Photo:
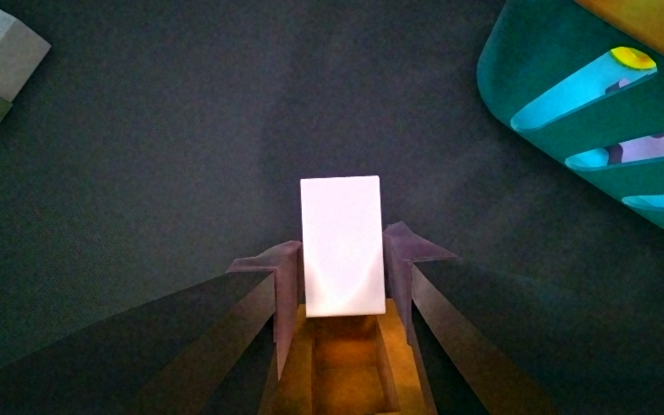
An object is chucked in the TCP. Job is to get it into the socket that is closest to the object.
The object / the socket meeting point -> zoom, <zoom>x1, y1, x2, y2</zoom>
<zoom>140, 25, 530, 415</zoom>
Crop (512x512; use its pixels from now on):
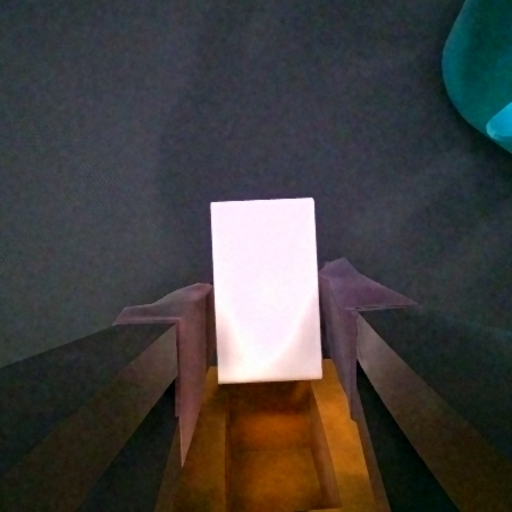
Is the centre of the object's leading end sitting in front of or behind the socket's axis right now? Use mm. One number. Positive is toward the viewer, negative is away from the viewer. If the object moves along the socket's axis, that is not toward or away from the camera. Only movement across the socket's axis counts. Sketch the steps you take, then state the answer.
Leading end at [266, 362], socket at [275, 437]
Gap along the axis ≈ 11.7 mm
Pushed straight in, it lands at [268, 401]
Its miss has a component of 35.3 px away from the viewer
Scale that way ≈ 2.96 px/mm
Offset = 35.3 / 2.96 = 11.9 mm
Answer: -11.9
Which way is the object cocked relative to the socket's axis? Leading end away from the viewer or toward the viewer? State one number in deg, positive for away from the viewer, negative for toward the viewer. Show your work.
If it were straight, the object would be seen about 55° from end-on
It's seen about 77° from end-on
Its tail end leans 77 - 55 = 22° away from the viewer, so its leading end points toward the viewer
Answer: -22
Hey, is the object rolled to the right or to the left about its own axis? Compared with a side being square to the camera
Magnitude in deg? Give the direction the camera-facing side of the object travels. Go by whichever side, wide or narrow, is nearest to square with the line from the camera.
2 degrees right
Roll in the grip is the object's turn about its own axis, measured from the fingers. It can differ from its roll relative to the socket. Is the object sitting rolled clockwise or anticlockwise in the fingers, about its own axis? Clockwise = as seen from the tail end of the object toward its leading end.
anticlockwise
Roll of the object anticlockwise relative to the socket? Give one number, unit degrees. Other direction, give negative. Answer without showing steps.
-1
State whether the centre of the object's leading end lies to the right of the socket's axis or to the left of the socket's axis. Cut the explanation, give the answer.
left
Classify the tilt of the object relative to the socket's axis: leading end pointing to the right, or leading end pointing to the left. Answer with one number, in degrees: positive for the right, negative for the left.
0
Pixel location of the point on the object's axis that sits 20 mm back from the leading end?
[263, 279]
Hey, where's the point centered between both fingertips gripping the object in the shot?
[266, 289]
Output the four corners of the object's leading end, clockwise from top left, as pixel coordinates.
[226, 348], [301, 345], [323, 381], [218, 386]
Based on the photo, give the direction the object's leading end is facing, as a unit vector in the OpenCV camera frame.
[0.04, 1.00, -0.03]
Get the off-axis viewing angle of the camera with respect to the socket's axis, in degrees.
47
